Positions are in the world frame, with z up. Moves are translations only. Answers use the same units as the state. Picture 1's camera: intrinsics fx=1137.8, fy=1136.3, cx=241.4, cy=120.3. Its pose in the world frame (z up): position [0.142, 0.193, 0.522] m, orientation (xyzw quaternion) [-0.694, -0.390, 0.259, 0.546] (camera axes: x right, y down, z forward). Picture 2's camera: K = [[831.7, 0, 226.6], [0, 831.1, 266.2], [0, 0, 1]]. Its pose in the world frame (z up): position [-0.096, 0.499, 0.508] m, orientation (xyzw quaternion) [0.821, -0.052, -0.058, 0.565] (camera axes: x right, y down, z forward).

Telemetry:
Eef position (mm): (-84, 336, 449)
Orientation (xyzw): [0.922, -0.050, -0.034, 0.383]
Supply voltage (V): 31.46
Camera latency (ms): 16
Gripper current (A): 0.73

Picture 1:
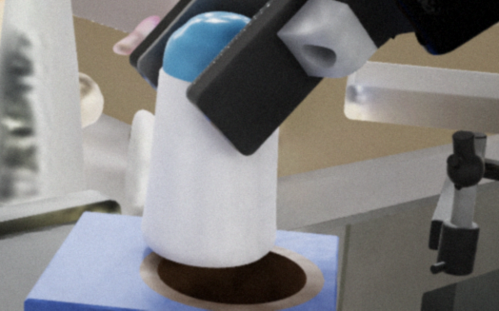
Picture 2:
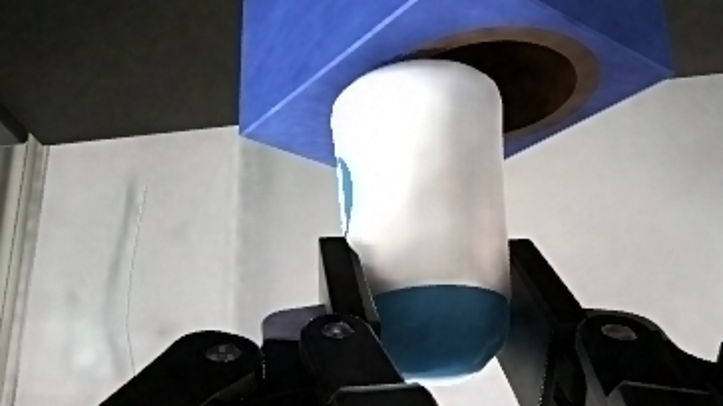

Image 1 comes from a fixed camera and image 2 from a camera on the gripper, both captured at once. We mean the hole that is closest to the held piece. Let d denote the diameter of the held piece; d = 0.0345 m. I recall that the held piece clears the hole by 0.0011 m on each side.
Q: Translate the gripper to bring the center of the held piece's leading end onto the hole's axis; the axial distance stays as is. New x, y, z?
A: (-70, 334, 449)
